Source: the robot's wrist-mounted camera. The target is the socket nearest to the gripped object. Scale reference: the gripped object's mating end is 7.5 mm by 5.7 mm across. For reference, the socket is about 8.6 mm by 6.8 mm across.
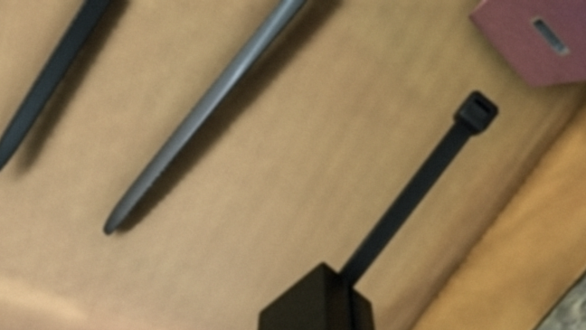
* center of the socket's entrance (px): (549, 36)
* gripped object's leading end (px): (486, 100)
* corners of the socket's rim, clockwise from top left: (531, 23), (540, 18), (568, 50), (558, 53)
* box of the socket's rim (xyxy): [531, 18, 568, 53]
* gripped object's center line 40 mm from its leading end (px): (361, 245)
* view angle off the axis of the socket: 75°
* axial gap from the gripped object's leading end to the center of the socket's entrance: 16.8 mm
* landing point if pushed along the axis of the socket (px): (551, 34)

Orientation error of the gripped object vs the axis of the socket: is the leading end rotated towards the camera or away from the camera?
away

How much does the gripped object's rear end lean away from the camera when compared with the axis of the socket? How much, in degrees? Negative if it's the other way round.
-11

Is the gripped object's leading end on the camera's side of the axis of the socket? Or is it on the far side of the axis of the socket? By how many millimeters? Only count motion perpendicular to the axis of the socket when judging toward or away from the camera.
camera's side, 1.6 mm

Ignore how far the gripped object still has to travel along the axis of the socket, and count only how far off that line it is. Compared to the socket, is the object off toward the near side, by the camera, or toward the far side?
Toward the near side, 1.6 mm.

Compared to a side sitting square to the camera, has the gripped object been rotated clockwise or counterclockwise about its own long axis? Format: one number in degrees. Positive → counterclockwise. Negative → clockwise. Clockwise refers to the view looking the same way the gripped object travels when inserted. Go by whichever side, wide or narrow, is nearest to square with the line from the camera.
-5
